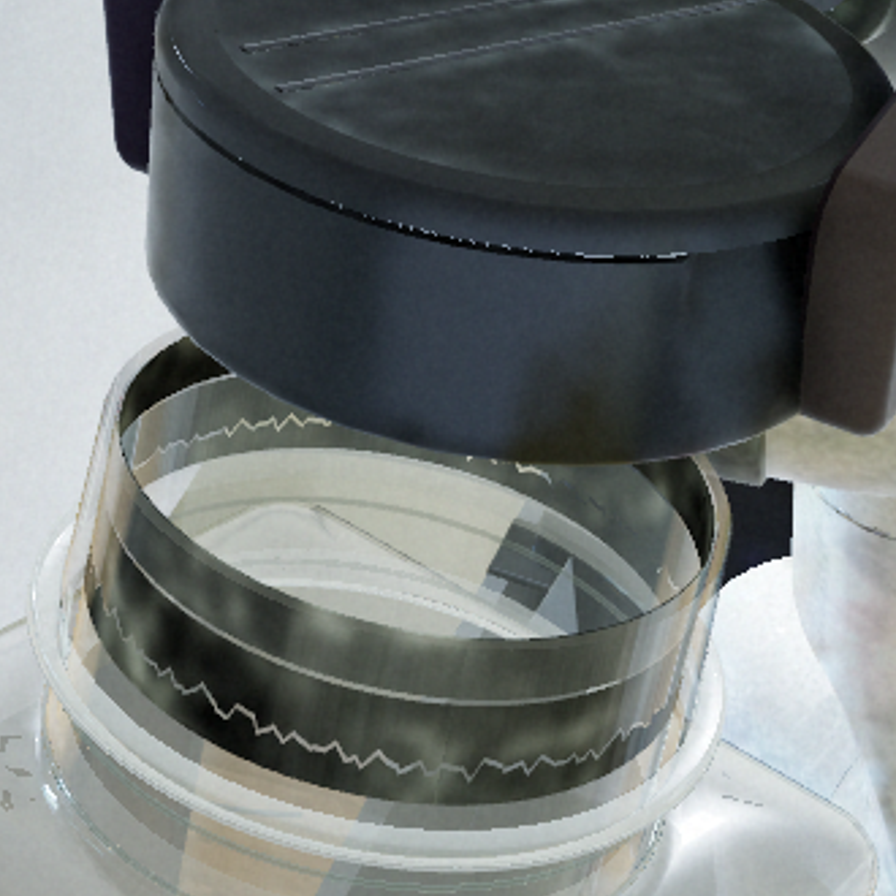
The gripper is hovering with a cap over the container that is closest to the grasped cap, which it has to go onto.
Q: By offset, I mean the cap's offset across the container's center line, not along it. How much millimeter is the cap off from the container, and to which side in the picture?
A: 3.0 mm to the right

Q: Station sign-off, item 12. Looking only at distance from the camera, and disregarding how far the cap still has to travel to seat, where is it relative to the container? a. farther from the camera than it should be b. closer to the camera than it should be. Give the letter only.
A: a

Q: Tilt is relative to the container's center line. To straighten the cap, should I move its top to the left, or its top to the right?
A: Top to the right

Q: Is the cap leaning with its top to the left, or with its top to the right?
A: Top to the left
